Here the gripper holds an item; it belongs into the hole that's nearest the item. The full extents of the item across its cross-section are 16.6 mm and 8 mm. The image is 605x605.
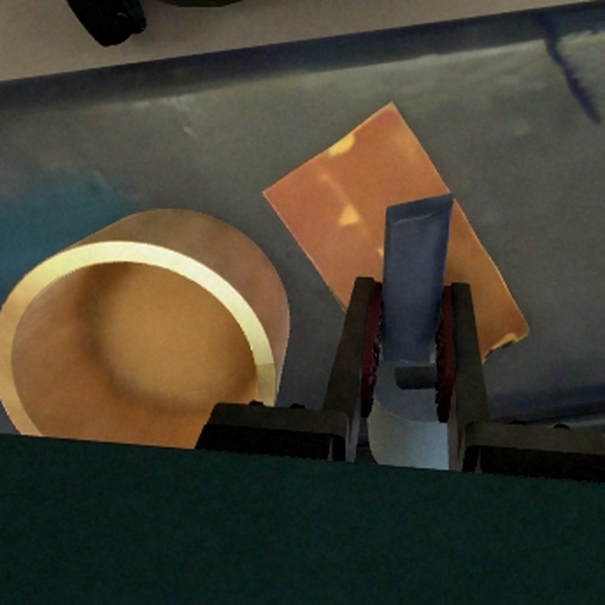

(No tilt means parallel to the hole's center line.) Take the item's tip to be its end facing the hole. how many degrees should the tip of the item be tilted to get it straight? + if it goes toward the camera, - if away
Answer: -10°
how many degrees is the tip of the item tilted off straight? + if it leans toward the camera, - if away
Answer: +10°
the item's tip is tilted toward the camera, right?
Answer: yes
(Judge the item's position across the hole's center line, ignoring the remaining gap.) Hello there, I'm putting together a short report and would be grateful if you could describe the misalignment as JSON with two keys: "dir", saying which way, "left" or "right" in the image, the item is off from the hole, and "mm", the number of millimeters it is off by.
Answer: {"dir": "left", "mm": 6}
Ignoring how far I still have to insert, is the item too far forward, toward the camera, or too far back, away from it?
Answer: It's too far forward.
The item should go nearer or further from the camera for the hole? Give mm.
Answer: Further, 4 mm.
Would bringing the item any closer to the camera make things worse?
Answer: Yes
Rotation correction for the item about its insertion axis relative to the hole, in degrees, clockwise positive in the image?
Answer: -8
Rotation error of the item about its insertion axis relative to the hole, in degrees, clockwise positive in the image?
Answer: +8
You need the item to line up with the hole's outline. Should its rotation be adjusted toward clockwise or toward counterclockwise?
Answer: It should be adjusted toward counterclockwise.
